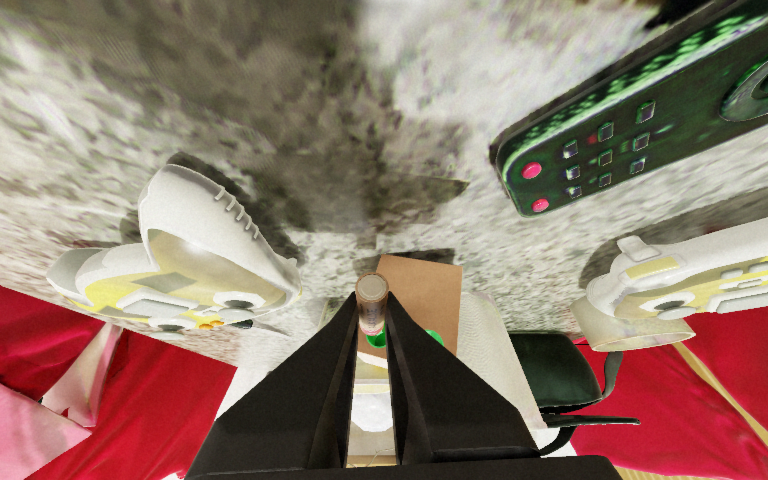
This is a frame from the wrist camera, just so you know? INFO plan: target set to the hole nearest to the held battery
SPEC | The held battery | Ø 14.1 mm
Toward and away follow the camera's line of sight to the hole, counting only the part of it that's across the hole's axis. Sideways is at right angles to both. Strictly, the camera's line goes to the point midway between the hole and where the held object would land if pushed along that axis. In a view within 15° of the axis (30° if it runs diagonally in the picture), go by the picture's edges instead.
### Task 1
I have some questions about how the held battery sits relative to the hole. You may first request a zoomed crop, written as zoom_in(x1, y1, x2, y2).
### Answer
zoom_in(310, 270, 410, 370)
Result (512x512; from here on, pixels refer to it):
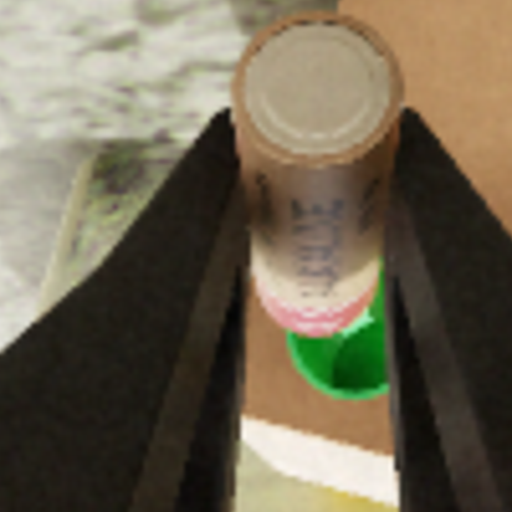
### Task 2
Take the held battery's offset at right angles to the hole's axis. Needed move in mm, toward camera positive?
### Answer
4 mm
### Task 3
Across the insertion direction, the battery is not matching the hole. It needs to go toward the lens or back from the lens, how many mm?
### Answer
Toward the lens, 4 mm.
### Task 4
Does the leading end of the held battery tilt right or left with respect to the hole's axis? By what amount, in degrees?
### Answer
left, 9°
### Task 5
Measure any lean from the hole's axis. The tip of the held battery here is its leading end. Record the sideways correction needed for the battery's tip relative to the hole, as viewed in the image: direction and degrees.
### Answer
Right, 9°
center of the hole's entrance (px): (356, 321)
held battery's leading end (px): (317, 276)
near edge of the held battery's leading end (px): (346, 331)
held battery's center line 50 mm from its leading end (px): (317, 85)
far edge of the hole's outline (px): (326, 264)
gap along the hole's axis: 10 mm
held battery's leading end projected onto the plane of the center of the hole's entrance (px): (331, 301)
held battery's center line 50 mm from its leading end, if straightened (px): (215, 90)
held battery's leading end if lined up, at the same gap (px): (344, 296)
